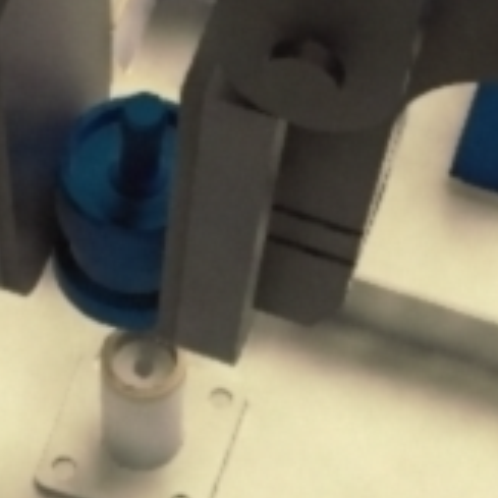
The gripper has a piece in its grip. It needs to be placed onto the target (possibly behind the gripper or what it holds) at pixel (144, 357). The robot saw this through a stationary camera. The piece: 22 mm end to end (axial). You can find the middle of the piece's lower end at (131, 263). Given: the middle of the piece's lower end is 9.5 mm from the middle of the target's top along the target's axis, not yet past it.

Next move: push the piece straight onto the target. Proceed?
Not yet. Shift the piece 2 mm to the right and 4 mm toward the viewer. Then push it straight on.
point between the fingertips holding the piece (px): (135, 180)
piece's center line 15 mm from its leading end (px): (138, 162)
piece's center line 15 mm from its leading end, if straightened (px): (135, 164)
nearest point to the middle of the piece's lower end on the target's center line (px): (147, 304)
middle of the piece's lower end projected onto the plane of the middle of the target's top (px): (128, 318)
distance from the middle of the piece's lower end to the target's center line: 4 mm
